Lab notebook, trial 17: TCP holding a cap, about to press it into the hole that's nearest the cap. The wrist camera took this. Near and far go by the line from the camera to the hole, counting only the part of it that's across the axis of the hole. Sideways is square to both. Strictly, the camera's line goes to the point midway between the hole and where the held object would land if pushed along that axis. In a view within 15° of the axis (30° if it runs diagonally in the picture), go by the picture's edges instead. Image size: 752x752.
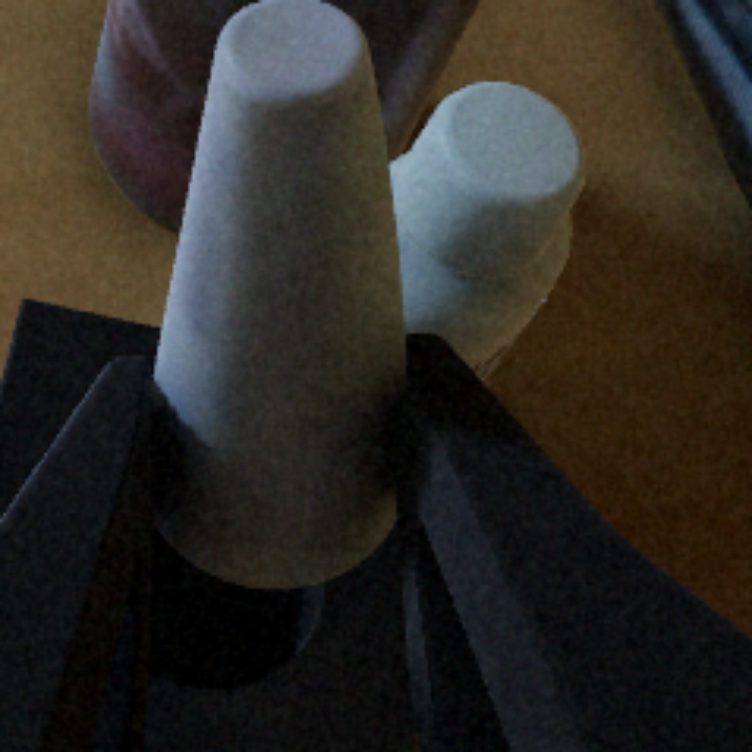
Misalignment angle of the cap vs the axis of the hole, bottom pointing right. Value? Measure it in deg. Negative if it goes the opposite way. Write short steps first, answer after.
Bottom at x=272, y=470
50 mm back along its center line: x=289, y=113
If it were straight, that would be at x=460, y=139
The difference has a component of 160.0 px left
At about 16.3 px/mm, that's 160.0 / 16.3 = 9.8 mm
Its upper end leans asin(9.8 / 50) = 11° that way, so its bottom points right
Final answer: 11
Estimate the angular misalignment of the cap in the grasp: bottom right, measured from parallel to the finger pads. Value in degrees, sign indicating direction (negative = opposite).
0
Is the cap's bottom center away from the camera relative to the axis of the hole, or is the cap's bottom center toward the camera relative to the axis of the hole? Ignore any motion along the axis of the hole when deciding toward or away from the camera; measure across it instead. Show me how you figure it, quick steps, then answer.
Bottom at x=272, y=470, hole at x=205, y=569
Gap along the axis ≈ 20.6 mm
Pushed straight in, it lands at x=224, y=554
Its miss has a component of 22.1 px away from the camera
Scale that way ≈ 9.64 px/mm
Offset = 22.1 / 9.64 = 2.3 mm
Final answer: Away
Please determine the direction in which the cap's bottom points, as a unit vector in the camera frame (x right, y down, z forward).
[0.00, 0.64, 0.76]
